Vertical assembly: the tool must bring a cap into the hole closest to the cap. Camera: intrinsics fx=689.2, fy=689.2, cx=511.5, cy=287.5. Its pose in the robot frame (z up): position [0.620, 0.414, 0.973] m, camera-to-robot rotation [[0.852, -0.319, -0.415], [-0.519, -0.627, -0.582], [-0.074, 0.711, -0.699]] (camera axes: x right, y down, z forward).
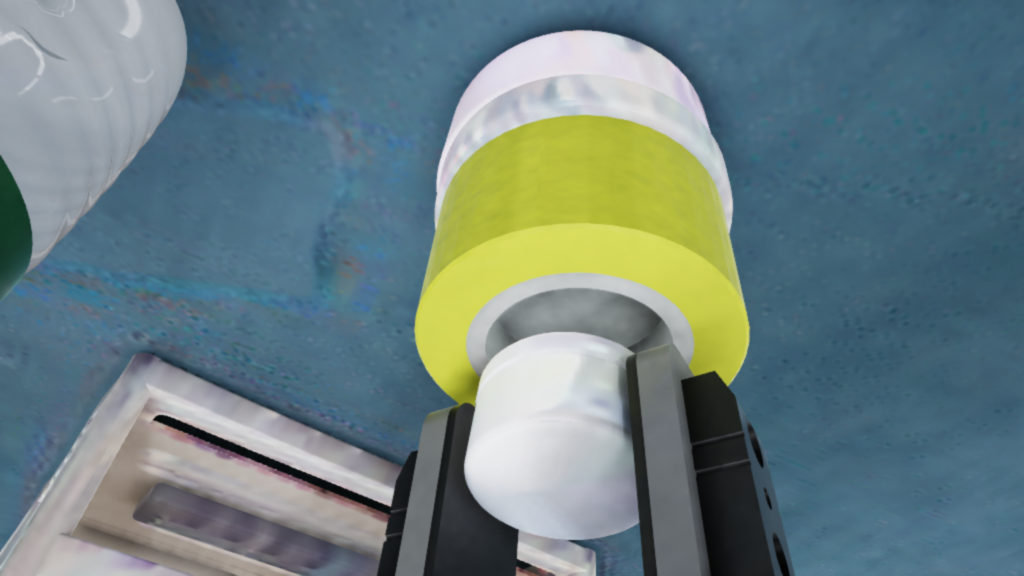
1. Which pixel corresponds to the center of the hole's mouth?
(578, 352)
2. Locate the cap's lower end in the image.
(567, 392)
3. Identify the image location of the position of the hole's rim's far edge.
(576, 406)
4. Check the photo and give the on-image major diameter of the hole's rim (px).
188
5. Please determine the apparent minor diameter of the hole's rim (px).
117
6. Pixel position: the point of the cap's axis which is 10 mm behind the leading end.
(565, 440)
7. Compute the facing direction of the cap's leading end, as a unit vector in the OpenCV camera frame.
[0.10, -0.64, 0.76]
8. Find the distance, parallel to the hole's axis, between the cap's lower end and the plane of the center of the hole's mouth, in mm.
5 mm
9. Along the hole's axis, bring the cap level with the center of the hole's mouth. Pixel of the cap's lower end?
(568, 368)
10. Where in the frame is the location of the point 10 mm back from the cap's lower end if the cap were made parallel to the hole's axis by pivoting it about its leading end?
(566, 443)
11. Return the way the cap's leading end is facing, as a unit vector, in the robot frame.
[-0.02, -0.10, -1.00]
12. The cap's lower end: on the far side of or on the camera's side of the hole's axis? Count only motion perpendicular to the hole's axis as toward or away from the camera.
Far side
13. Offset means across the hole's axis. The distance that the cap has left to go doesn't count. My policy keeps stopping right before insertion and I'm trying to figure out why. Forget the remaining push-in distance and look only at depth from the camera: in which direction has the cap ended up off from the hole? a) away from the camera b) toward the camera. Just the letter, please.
a
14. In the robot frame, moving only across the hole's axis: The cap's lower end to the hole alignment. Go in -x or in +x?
+x
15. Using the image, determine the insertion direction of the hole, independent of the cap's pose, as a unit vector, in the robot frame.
[0.00, 0.00, -1.00]
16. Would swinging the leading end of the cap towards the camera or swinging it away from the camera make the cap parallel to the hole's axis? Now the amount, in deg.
6 degrees towards
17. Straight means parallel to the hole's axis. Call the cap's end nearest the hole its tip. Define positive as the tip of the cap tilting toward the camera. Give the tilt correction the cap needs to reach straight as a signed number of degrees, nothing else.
6
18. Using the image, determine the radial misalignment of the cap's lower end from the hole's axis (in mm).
5
